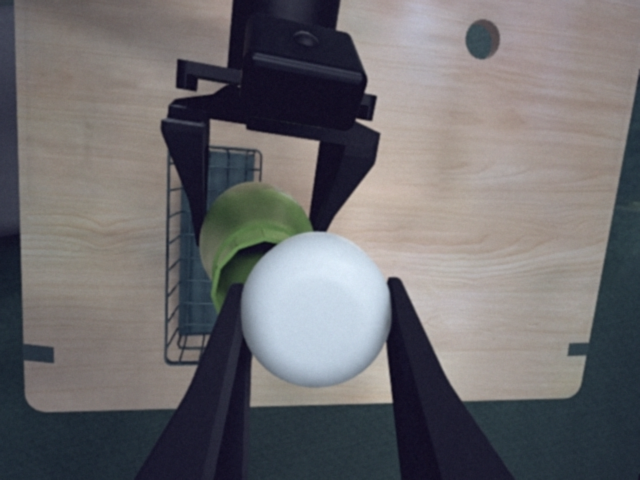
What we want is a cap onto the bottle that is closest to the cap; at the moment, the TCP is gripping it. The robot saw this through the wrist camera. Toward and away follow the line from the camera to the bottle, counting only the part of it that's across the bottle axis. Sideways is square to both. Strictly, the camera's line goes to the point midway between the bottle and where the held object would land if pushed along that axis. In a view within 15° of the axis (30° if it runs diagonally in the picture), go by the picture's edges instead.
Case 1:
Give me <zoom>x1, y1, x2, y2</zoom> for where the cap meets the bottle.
<zoom>100, 120, 440, 460</zoom>
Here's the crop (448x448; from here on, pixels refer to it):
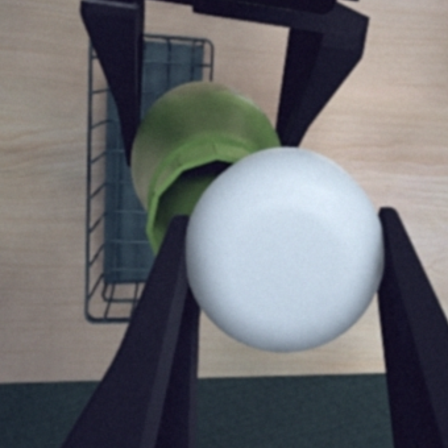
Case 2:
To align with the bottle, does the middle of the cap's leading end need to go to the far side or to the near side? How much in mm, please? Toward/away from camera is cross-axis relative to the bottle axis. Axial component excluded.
6 mm to the near side
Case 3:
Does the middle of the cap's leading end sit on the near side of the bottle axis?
No
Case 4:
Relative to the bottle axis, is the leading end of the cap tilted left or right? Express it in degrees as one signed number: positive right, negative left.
8
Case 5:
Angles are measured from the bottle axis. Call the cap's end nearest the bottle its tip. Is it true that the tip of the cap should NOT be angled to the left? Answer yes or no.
no
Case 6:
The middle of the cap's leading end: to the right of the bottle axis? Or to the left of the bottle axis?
Right
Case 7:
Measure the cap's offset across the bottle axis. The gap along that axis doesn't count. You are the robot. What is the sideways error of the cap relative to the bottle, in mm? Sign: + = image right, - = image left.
+15 mm
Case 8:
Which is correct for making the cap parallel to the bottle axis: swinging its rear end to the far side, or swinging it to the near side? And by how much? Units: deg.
8° to the far side
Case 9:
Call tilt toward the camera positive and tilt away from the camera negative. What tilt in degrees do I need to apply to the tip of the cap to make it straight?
+8°
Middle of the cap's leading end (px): [285, 233]
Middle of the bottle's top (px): [220, 225]
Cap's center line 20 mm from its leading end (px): [285, 253]
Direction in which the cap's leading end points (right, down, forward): [-0.01, -0.08, 1.00]
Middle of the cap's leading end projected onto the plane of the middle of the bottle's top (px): [279, 223]
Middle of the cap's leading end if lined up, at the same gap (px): [222, 235]
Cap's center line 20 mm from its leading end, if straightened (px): [301, 260]
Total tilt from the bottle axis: 11°
